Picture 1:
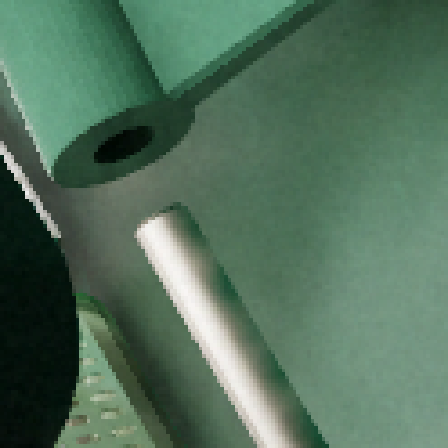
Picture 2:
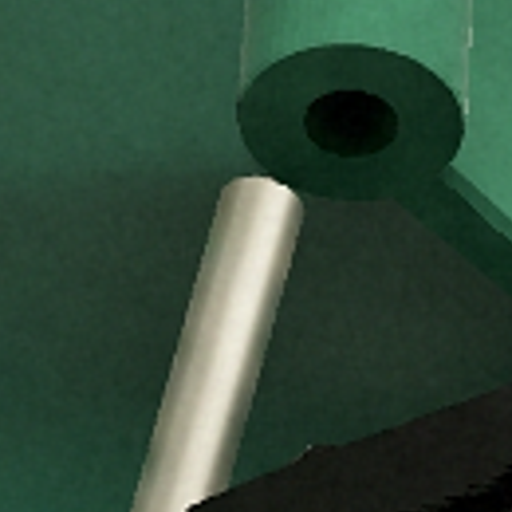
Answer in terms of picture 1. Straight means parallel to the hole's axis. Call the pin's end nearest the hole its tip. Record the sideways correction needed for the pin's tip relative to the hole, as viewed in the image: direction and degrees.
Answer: Right, 4°
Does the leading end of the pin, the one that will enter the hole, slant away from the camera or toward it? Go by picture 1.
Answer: toward
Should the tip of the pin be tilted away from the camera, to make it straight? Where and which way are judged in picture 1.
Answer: Yes
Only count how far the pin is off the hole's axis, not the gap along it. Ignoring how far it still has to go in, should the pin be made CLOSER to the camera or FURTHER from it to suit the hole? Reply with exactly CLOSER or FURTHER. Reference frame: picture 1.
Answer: CLOSER
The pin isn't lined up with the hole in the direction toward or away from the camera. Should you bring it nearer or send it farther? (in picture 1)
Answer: Nearer
